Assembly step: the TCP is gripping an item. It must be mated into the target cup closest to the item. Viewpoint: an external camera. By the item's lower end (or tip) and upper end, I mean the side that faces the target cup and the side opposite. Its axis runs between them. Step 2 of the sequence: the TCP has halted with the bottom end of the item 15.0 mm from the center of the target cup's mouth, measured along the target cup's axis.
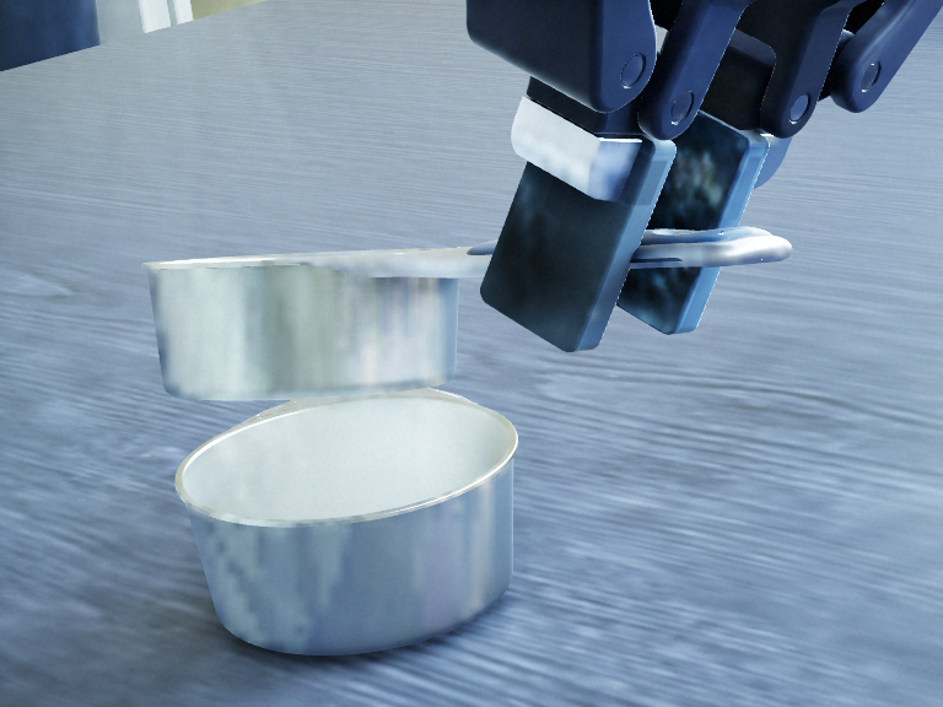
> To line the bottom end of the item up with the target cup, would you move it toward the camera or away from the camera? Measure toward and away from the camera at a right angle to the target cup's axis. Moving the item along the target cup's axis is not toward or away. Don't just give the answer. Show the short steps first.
Lower end at (310, 388), target cup at (346, 454)
Gap along the axis ≈ 15.0 mm
Pushed straight in, it lands at (320, 461)
Its miss has a component of 3.8 px toward the camera
Scale that way ≈ 1.81 px/mm
Offset = 3.8 / 1.81 = 2.1 mm
=> away
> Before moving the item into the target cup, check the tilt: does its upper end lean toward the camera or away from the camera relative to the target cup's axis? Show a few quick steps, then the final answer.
If it were straight, the item would be seen about 72° from end-on
It's seen about 86° from end-on
Its upper end leans 86 - 72 = 14° away from the camera, so its lower end points toward the camera
=> away
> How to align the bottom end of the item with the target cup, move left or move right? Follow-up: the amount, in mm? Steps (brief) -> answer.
Lower end at (310, 388), target cup at (346, 454)
Gap along the axis ≈ 15.0 mm
Pushed straight in, it lands at (320, 461)
Its miss has a component of 26.4 px left
Scale that way ≈ 5.26 px/mm
Offset = 26.4 / 5.26 = 5.0 mm
=> 5.0 mm right
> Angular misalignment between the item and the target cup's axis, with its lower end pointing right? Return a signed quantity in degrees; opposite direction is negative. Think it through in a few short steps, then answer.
Lower end at (310, 388)
20 mm back along its center line: (305, 281)
If it were straight, that would be at (296, 286)
The difference has a component of 9.5 px right
At about 5.37 px/mm, that's 9.5 / 5.37 = 1.8 mm
Its upper end leans asin(1.8 / 20) = 5° that way, so its lower end points left
=> -5
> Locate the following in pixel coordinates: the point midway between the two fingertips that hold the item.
(587, 314)
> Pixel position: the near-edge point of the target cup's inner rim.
(355, 514)
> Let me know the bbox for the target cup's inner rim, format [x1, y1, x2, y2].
[183, 398, 508, 518]
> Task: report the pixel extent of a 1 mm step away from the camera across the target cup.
1.8
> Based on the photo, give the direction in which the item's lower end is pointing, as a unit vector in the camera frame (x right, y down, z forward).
[0.04, 1.00, 0.06]
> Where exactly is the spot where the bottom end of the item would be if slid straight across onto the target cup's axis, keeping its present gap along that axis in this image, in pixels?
(336, 380)
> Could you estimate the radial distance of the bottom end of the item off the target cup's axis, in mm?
5.4
